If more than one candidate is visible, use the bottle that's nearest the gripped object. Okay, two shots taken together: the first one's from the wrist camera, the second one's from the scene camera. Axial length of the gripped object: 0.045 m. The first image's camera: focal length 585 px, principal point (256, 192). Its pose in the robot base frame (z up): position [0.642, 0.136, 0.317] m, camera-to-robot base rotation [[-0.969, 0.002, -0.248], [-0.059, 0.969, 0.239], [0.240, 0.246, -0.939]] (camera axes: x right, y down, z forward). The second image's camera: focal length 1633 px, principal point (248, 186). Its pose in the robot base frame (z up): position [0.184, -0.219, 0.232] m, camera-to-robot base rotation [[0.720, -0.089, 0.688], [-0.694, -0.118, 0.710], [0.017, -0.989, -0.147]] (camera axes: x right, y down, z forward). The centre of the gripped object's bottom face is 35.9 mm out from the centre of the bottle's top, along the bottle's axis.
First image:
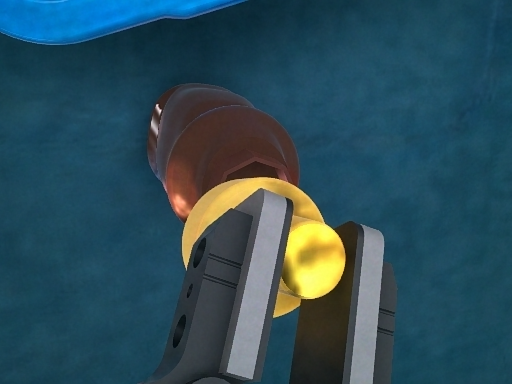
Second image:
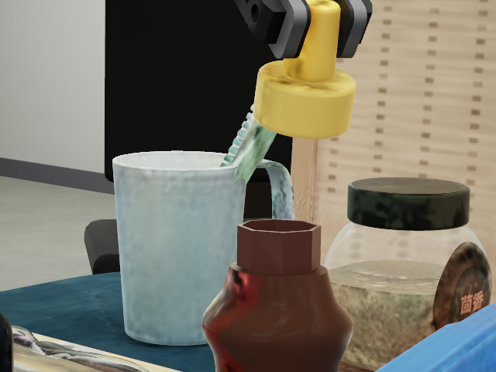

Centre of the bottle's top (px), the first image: (256, 200)
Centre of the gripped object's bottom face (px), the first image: (243, 243)
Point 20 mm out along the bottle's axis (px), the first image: (271, 217)
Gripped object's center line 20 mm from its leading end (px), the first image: (269, 249)
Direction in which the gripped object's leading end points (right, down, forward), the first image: [-0.33, 0.00, 0.94]
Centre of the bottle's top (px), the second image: (279, 225)
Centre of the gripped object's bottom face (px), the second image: (300, 122)
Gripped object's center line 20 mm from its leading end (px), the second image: (308, 70)
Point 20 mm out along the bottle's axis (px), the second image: (280, 169)
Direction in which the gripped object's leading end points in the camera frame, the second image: [-0.12, 0.92, 0.38]
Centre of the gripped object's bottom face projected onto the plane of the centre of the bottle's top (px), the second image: (298, 220)
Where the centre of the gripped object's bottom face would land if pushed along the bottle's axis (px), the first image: (219, 207)
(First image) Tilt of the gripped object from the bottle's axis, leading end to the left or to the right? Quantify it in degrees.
6° left
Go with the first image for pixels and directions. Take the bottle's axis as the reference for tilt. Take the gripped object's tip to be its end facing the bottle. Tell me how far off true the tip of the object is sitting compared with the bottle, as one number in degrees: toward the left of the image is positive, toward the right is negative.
6°
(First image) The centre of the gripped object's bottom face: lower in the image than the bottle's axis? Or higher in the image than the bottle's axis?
Lower
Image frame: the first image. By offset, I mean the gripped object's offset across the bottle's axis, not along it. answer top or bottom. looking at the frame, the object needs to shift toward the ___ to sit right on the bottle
top
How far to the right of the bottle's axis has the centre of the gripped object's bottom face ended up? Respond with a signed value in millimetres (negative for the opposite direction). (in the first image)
-12.5
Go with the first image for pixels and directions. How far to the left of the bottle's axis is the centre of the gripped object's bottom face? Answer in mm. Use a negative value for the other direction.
12.5
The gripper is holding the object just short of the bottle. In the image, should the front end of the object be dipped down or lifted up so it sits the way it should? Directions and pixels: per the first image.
up
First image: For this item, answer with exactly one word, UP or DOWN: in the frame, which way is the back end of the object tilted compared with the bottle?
UP
